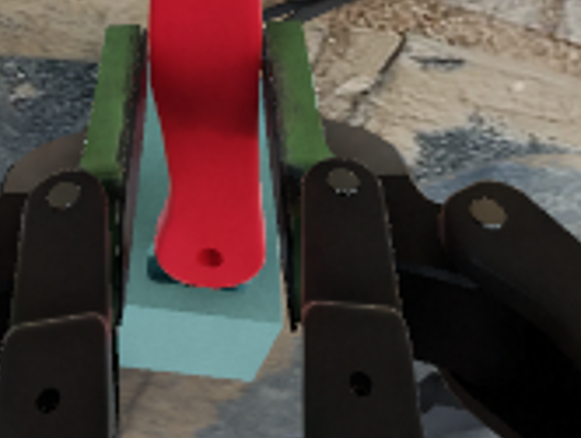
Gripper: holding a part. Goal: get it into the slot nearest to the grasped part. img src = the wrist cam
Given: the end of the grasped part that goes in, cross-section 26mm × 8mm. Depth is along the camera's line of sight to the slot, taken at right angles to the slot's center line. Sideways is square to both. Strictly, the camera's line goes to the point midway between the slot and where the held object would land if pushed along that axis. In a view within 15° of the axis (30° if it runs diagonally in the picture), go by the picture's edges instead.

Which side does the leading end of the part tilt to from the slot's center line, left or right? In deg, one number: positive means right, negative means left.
13

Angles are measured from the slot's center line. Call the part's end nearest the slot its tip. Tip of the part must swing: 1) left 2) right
1

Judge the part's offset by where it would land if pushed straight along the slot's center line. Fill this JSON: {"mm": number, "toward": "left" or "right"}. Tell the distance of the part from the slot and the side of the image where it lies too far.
{"mm": 3.3, "toward": "right"}

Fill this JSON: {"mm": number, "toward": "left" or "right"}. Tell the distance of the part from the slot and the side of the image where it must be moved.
{"mm": 3.3, "toward": "left"}

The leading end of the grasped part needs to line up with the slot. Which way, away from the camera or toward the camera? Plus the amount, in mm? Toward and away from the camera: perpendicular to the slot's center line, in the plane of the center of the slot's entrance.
Away, 6.3 mm

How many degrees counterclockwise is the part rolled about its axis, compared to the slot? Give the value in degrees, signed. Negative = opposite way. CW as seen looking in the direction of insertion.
-2

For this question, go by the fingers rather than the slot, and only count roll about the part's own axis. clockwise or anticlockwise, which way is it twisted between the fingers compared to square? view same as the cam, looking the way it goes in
clockwise

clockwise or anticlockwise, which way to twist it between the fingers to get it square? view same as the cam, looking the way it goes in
anticlockwise

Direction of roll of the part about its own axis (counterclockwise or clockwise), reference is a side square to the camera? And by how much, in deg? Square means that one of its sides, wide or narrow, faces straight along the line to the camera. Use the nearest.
Clockwise, 5°

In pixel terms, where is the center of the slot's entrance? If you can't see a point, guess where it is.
(199, 266)

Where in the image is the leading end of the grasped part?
(211, 273)

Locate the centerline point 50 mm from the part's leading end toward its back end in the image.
(206, 139)

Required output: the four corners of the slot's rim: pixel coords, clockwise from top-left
(149, 240), (249, 253), (250, 293), (145, 280)

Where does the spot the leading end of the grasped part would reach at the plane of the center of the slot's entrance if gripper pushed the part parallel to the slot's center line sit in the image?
(200, 298)

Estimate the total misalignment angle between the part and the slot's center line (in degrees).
13°

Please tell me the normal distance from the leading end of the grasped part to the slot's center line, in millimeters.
7.1 mm
